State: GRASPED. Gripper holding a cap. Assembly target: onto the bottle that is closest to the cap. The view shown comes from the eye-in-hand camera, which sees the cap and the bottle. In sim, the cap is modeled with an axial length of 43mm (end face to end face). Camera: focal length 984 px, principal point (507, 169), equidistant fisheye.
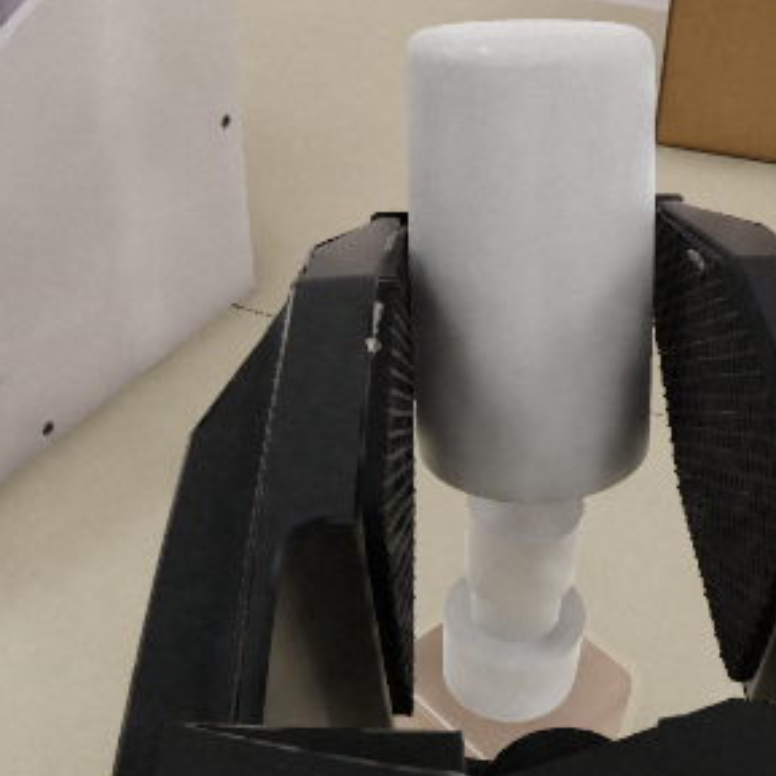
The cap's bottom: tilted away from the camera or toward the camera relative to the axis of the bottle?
Toward
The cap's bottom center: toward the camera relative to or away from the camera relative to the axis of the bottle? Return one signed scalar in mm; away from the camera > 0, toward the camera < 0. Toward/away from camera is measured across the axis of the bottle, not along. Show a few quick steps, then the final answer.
Bottom at (533, 444), bottle at (526, 497)
Gap along the axis ≈ 17.6 mm
Pushed straight on, it lands at (522, 552)
Its miss has a component of 55.4 px toward the camera
Scale that way ≈ 6.13 px/mm
Offset = 55.4 / 6.13 = 9.0 mm
Final answer: -9.0
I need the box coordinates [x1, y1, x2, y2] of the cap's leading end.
[417, 394, 649, 505]
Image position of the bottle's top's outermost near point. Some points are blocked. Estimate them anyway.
(522, 541)
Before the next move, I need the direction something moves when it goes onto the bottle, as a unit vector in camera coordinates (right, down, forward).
[-0.06, 0.89, 0.46]
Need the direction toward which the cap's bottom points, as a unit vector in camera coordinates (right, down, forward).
[0.02, 0.98, 0.22]
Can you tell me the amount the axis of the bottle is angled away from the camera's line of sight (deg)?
44
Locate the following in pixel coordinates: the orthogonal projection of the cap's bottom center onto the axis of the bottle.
(537, 388)
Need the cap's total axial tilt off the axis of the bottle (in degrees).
15
